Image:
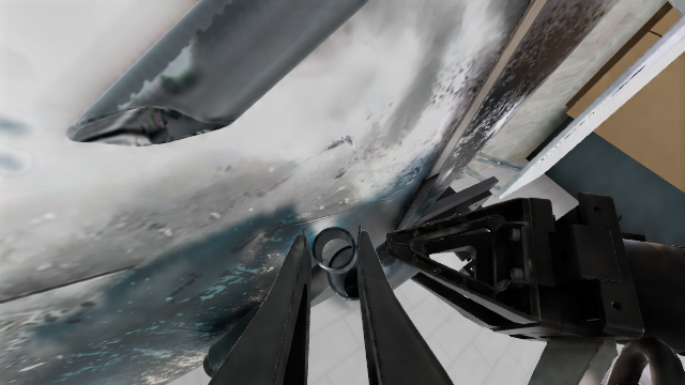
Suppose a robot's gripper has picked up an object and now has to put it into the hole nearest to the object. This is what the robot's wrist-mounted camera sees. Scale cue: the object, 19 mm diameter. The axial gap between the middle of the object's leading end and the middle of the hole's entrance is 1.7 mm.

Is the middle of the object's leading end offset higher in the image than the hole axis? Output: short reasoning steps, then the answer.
Leading end at [337, 254], hole at [354, 271]
Gap along the axis ≈ 1.7 mm
Pushed straight in, it lands at [338, 255]
Its miss has a component of 16.7 px up in the image
Scale that way ≈ 1.98 px/mm
Offset = 16.7 / 1.98 = 8.4 mm
Final answer: yes
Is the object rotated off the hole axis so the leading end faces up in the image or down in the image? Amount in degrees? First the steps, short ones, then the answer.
Leading end at [337, 254]
20 mm back along its center line: [334, 249]
If it were straight, that would be at [331, 243]
The difference has a component of 5.7 px down in the image
At about 2.19 px/mm, that's 5.7 / 2.19 = 2.6 mm
Its rear end leans asin(2.6 / 20) = 7° that way, so its leading end points up in the image
Final answer: up, 7°
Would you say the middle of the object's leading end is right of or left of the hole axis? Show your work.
Leading end at [337, 254], hole at [354, 271]
Gap along the axis ≈ 1.7 mm
Pushed straight in, it lands at [338, 255]
Its miss has a component of 16.1 px left
Scale that way ≈ 1.95 px/mm
Offset = 16.1 / 1.95 = 8.3 mm
Final answer: left
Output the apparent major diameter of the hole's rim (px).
49 px
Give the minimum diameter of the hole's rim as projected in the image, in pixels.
48 px
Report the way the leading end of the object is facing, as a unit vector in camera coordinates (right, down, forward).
[0.06, 0.33, 0.94]
